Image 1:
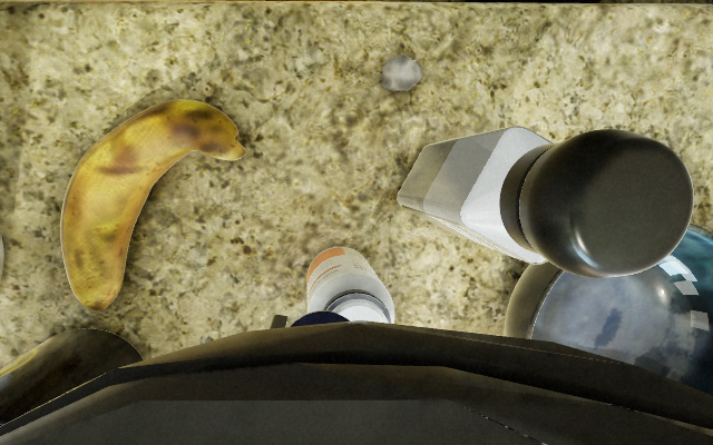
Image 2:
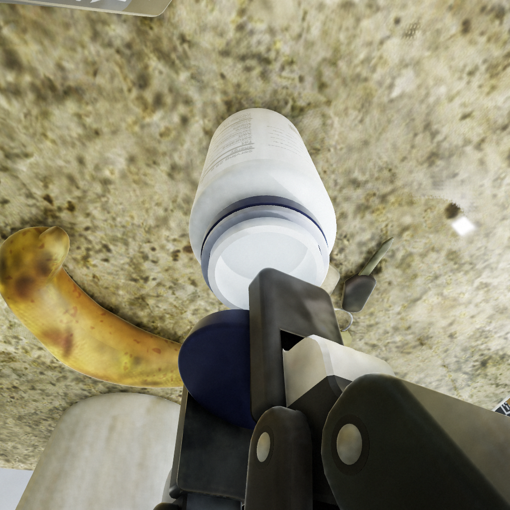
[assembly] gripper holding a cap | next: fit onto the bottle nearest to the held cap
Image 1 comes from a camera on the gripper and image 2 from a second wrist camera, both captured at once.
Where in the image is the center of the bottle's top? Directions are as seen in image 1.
(357, 333)
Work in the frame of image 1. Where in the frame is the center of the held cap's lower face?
(321, 353)
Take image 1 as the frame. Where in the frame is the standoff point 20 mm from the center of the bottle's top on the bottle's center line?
(363, 352)
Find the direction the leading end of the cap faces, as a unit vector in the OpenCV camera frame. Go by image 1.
[-0.15, 0.16, 0.98]
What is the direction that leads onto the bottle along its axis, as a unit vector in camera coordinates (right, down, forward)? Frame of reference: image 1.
[-0.14, -0.13, 0.98]
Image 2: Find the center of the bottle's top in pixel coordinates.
(266, 275)
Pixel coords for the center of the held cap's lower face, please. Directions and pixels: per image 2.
(251, 365)
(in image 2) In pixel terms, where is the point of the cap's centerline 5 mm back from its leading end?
(246, 379)
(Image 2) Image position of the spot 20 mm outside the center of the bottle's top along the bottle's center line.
(270, 328)
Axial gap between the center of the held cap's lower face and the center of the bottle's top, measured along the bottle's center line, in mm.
16 mm
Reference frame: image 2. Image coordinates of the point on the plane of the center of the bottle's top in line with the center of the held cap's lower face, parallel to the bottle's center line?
(250, 321)
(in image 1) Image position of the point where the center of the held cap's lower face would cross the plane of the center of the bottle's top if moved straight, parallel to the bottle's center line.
(320, 337)
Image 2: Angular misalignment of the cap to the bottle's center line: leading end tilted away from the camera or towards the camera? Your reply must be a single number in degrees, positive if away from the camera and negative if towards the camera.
+6
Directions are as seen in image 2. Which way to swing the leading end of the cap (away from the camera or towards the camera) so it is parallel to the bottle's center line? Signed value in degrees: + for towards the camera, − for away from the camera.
+6
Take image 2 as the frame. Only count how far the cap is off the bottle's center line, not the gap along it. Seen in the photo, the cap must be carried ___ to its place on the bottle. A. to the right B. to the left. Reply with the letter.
A
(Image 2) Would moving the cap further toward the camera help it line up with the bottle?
Yes
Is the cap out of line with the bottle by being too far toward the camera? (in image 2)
No
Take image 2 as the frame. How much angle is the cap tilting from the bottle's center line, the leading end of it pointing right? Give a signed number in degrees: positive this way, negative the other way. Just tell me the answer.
+16
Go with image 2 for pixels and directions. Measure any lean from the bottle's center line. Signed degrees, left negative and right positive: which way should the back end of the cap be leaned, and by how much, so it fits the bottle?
+16°
